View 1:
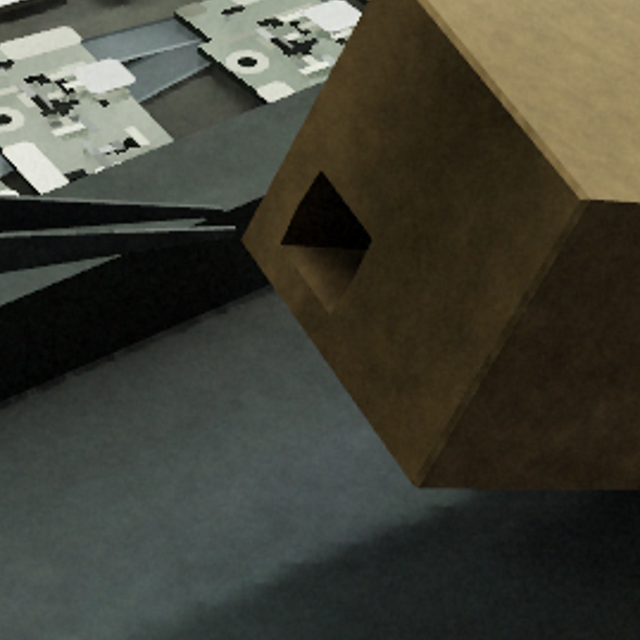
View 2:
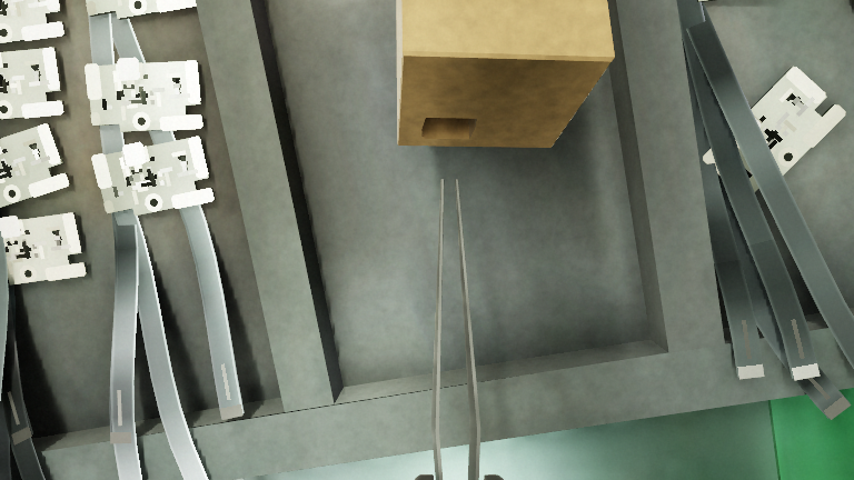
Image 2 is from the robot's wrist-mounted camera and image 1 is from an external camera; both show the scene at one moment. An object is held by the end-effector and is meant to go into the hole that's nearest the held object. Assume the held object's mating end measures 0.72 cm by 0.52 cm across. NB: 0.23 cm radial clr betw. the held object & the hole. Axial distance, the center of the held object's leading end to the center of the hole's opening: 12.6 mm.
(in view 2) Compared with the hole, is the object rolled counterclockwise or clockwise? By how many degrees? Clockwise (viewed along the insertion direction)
1° clockwise
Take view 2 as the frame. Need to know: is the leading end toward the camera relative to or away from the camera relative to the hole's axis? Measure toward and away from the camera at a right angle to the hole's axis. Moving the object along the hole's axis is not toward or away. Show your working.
View 2: leading end at (449, 179), hole at (448, 128)
View 1: leading end at (228, 221), hole at (325, 241)
Let g be the gap along the axis, d the offset away from view 2's camera, and s the offset to the right in view 2
s ≈ -0.2 mm
In view 2 it looks 10.5 mm out along the axis: 0.89 g + 0.46 d = 10.5
In view 1 it looks -1.4 mm across the axis (down is positive): 0.87 d + 0.49 s = -1.4
Solving: g = 12.6 mm, d = -1.5 mm
So: Toward
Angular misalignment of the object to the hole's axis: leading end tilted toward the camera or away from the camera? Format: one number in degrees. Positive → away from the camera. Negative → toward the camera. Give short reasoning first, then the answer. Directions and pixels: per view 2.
If it were straight, the object would be seen about 68° from end-on
It's seen about 75° from end-on
Its tail end leans 75 - 68 = 7° away from the camera, so its leading end points toward the camera
So: -7
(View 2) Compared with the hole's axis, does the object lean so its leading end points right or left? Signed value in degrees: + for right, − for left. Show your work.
Leading end at (449, 179)
50 mm back along its center line: (454, 425)
If it were straight, that would be at (458, 430)
The difference has a component of 3.9 px left
At about 5.23 px/mm, that's 3.9 / 5.23 = 0.7 mm
Its tail end leans asin(0.7 / 50) = 1° that way, so its leading end points right
So: 1
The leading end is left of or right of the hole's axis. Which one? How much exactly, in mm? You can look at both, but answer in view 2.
0.2 mm left
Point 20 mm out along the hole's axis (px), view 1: (162, 232)
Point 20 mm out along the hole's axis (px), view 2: (451, 214)
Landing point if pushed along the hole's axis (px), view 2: (447, 125)
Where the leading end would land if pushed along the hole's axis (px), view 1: (330, 227)
